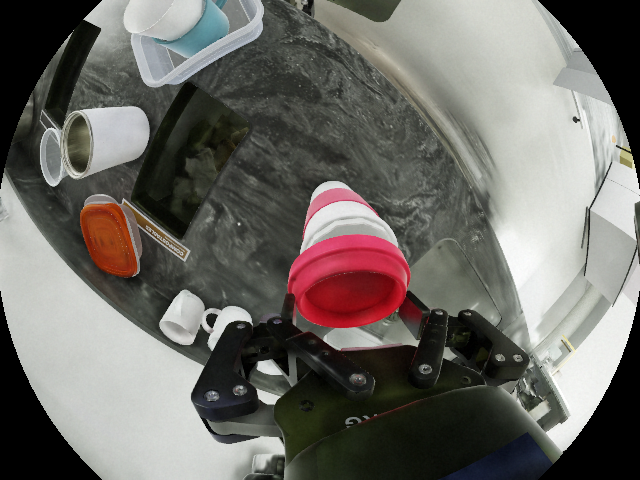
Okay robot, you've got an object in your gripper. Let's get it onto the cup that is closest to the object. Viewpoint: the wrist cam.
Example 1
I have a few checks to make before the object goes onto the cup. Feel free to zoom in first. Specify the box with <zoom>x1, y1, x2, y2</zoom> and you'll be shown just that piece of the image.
<zoom>250, 150, 460, 360</zoom>
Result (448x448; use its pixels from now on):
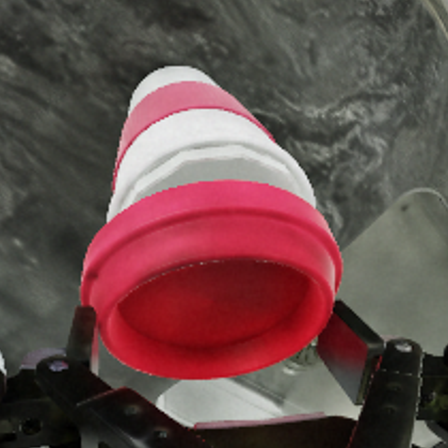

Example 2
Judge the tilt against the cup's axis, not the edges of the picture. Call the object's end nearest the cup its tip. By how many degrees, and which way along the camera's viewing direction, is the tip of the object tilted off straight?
13° toward the camera

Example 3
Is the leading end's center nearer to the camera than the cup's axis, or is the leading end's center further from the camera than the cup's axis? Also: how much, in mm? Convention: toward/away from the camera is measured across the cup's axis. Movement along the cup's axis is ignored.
Nearer, 4.9 mm

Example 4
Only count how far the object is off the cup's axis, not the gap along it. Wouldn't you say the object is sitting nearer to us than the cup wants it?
Yes

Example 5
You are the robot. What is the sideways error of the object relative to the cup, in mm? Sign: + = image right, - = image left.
-5.6 mm

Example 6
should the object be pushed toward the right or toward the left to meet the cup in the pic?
toward the right

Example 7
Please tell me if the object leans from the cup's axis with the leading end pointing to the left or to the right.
Right
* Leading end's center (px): (210, 275)
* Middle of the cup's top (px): (218, 247)
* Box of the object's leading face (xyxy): [83, 179, 332, 339]
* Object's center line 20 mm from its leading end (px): (217, 322)
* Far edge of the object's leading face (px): (229, 335)
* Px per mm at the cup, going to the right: 2.5
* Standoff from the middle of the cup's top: 21.7 mm
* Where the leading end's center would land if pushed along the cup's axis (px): (202, 241)
